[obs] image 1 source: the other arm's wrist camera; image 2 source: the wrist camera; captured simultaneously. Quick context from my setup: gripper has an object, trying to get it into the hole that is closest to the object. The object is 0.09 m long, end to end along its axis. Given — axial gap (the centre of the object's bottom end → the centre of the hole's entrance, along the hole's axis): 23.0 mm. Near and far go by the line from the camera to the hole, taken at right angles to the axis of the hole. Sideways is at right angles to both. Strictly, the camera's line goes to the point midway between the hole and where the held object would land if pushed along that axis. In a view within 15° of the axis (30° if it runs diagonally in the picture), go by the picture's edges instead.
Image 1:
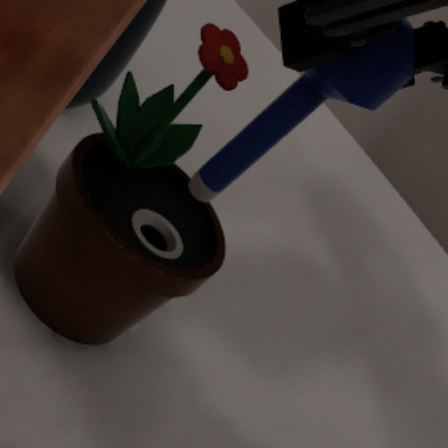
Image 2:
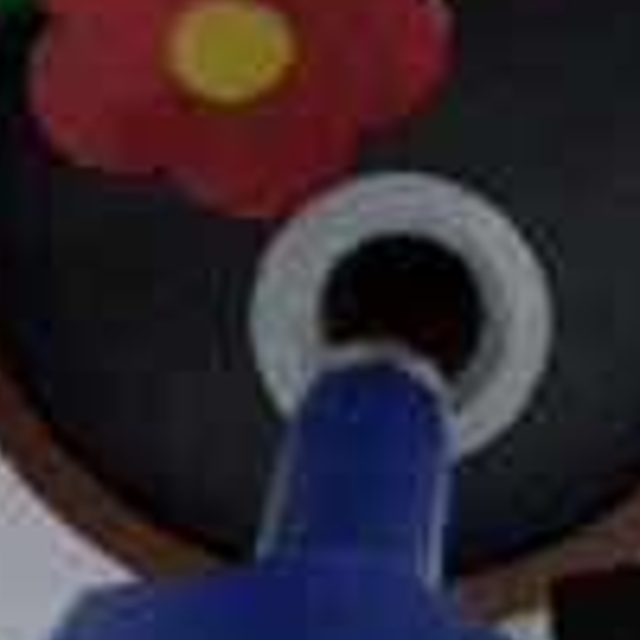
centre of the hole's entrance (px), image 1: (157, 233)
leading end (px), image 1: (197, 191)
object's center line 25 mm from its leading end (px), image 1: (247, 147)
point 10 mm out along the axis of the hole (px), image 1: (174, 215)
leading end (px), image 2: (376, 400)
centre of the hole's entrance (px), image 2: (399, 321)
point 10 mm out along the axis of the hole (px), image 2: (391, 354)
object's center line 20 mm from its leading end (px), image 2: (356, 513)
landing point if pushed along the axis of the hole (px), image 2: (397, 320)
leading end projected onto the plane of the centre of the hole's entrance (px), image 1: (157, 233)
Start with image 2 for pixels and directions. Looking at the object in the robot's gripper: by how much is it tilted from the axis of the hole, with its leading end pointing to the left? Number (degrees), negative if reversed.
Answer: 0
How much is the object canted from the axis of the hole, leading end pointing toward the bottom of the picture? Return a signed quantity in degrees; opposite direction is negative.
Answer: -5
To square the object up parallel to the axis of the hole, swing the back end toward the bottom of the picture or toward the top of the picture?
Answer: up
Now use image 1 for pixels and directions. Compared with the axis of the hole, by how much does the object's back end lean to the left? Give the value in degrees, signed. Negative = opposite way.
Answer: -4
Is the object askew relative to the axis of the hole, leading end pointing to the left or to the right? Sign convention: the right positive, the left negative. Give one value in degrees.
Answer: -4
